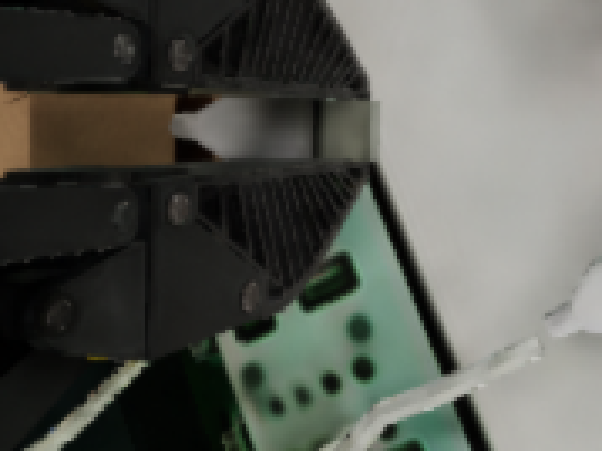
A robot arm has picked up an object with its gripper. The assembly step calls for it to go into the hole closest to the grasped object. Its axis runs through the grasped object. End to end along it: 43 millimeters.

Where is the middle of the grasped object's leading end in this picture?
(177, 126)
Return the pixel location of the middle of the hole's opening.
(194, 134)
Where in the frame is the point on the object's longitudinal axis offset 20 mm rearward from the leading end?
(267, 128)
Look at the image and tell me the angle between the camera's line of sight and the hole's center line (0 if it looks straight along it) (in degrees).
50
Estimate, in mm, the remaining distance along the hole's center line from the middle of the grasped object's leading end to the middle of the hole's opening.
3.6 mm
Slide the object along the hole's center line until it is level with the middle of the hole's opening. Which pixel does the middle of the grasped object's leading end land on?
(162, 125)
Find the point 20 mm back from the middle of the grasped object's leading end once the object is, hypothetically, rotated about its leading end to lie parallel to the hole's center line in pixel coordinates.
(262, 126)
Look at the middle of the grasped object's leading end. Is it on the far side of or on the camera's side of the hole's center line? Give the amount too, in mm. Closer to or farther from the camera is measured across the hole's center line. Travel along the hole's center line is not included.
9.4 mm to the camera's side
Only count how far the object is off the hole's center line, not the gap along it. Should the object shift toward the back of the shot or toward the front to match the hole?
Toward the back
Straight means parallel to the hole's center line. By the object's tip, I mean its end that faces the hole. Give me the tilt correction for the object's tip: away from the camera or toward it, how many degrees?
Away from the camera, 6°
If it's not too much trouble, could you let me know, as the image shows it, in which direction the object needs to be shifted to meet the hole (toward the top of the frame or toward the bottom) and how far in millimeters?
Toward the bottom of the frame, 1.8 mm
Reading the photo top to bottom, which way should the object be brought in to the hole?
Toward the bottom
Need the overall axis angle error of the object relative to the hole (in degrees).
6
